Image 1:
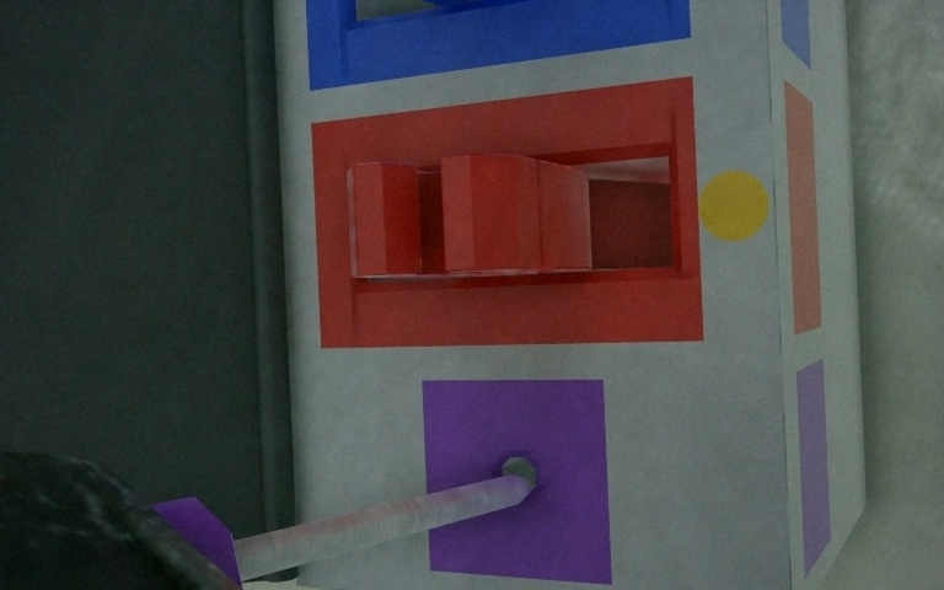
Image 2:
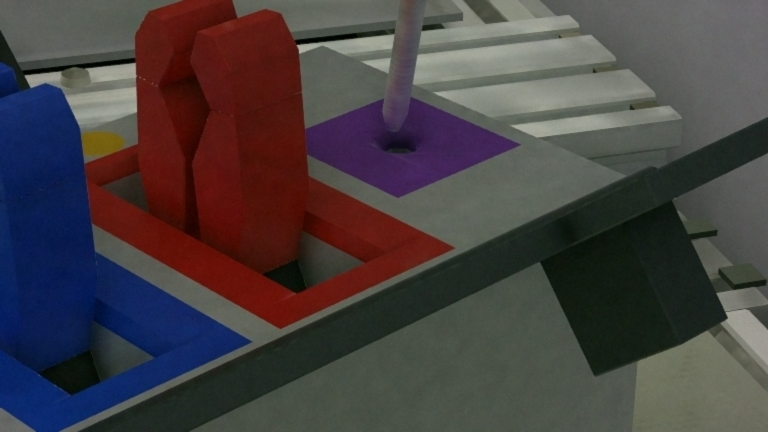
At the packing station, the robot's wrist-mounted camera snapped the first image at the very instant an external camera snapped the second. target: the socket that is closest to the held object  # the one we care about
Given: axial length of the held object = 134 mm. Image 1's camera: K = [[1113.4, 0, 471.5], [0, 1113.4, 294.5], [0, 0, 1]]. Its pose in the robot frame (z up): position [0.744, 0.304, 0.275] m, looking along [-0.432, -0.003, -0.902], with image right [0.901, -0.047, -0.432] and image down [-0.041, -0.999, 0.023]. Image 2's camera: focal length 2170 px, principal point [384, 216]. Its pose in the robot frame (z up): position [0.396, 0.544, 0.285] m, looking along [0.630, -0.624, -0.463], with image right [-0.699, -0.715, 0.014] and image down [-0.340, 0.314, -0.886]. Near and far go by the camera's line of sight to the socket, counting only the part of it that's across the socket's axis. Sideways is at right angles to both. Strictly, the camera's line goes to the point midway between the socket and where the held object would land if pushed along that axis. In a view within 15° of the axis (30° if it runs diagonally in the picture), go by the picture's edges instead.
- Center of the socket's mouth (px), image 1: [513, 479]
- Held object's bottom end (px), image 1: [525, 486]
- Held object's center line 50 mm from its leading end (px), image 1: [316, 540]
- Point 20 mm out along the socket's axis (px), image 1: [462, 501]
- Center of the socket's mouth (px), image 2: [399, 142]
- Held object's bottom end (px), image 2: [392, 129]
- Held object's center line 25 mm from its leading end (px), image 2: [409, 21]
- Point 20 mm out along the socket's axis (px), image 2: [401, 48]
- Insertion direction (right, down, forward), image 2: [-0.01, 0.89, 0.46]
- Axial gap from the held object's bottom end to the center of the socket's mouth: 2 mm
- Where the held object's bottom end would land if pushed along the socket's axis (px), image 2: [392, 136]
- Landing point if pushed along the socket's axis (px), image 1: [529, 484]
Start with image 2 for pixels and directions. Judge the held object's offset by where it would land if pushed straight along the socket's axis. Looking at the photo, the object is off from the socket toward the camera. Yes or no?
No
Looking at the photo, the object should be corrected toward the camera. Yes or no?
Yes
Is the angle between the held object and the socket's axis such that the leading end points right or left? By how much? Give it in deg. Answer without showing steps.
Left, 7°
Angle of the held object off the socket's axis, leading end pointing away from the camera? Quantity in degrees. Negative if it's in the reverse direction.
9
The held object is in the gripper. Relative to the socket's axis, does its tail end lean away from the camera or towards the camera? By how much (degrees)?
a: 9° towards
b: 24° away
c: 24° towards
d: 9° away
a
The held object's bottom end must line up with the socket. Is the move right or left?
Right
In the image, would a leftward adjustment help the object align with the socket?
No
